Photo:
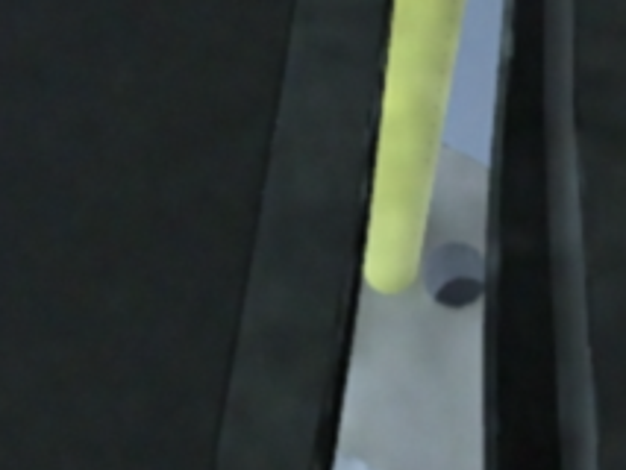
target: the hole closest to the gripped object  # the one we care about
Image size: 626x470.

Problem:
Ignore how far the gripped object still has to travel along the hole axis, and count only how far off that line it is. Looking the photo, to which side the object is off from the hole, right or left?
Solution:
Left

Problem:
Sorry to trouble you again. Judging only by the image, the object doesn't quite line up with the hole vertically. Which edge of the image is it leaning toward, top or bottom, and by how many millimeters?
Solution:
Top, 1 mm

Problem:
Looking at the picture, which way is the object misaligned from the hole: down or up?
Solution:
Up

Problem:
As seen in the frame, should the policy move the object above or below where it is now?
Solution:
Below

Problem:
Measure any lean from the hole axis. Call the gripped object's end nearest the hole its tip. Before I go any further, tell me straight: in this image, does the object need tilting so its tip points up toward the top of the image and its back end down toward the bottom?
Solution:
No

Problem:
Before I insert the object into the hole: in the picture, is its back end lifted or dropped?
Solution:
Dropped

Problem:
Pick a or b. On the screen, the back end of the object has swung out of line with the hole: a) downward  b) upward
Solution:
a

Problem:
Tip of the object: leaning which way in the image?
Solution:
Left

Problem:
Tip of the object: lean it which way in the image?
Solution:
Right
